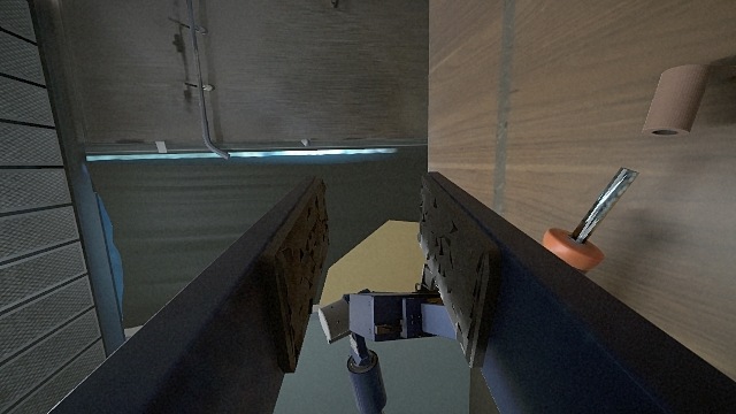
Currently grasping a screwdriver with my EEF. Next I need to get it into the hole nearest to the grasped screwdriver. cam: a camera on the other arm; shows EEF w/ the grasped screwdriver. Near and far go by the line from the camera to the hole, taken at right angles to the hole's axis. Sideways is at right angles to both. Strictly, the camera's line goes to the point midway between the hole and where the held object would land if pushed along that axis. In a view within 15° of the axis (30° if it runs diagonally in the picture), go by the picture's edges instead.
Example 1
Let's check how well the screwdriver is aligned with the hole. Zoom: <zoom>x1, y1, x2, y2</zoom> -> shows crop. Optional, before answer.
<zoom>590, 100, 710, 220</zoom>
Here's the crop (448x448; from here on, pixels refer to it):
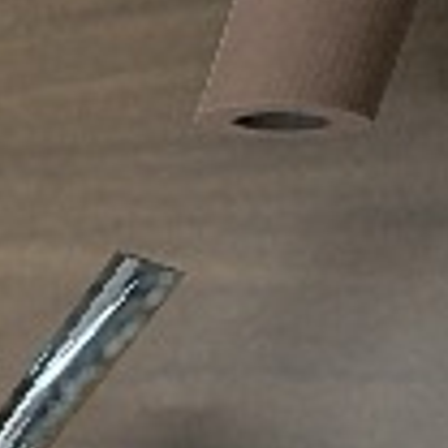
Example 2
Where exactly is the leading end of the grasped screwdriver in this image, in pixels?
(151, 262)
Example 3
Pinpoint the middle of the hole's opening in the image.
(279, 122)
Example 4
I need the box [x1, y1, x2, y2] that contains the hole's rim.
[233, 113, 328, 130]
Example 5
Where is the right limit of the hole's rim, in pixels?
(327, 123)
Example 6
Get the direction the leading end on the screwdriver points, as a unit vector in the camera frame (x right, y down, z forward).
[0.26, -0.86, -0.44]
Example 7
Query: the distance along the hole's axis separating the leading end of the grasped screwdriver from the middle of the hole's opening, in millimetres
21
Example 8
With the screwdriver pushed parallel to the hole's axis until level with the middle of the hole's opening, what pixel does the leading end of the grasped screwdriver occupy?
(200, 117)
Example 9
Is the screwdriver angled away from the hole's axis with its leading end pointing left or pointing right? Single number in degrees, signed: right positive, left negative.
15.7
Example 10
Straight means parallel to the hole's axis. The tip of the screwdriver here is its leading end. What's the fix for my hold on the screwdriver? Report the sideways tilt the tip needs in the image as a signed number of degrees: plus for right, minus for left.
-15.7°
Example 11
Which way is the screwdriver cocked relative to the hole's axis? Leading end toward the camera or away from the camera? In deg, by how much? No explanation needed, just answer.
11.9 deg toward
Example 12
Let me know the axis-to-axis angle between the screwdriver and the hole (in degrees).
19.6
